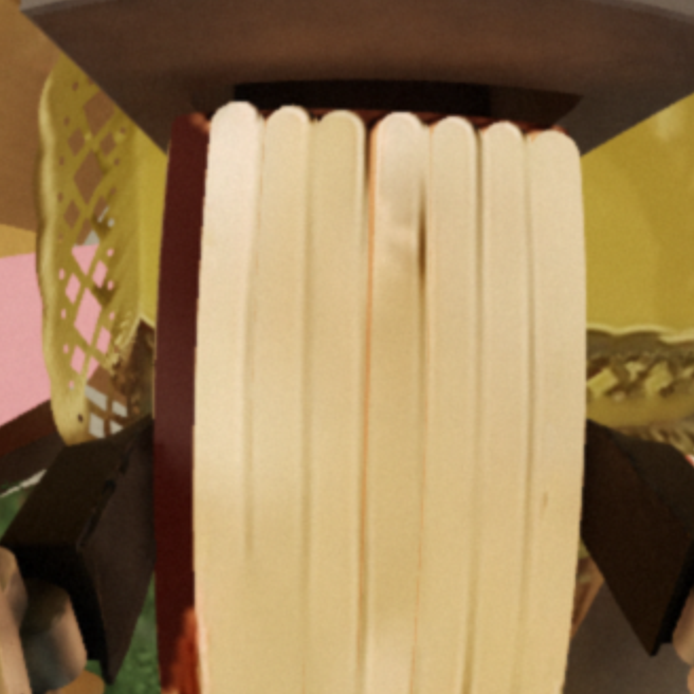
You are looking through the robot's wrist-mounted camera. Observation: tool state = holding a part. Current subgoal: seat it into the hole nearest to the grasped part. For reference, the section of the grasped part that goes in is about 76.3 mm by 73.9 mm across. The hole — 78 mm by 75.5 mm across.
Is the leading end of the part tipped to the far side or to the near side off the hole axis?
far side

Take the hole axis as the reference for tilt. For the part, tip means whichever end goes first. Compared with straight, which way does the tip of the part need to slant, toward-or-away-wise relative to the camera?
Toward the camera

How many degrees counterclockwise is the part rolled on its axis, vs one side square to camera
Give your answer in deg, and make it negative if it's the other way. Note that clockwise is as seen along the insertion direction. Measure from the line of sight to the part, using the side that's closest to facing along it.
-4.2

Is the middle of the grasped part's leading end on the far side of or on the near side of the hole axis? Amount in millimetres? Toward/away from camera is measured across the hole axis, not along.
near side, 8 mm

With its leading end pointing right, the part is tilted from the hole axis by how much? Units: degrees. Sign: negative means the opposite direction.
+1.3

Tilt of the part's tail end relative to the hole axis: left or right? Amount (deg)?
left, 1.3°

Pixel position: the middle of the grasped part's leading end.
x=362, y=177

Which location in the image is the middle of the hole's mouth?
x=376, y=134

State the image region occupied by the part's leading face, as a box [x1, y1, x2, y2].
[161, 105, 582, 232]

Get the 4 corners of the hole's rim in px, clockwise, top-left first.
x=181, y=88, x=589, y=96, x=493, y=174, x=234, y=175

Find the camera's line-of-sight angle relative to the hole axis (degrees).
73.2°

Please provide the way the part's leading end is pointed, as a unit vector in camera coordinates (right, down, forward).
[0.01, -0.99, -0.11]

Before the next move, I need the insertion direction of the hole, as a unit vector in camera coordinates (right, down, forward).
[-0.02, -0.96, -0.26]

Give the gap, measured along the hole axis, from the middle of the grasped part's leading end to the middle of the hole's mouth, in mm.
13 mm

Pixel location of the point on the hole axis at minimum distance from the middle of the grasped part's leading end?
x=377, y=184

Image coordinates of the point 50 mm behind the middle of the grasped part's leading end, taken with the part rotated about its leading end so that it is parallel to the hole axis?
x=367, y=392

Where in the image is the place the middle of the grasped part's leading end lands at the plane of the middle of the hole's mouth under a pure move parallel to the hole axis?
x=361, y=125
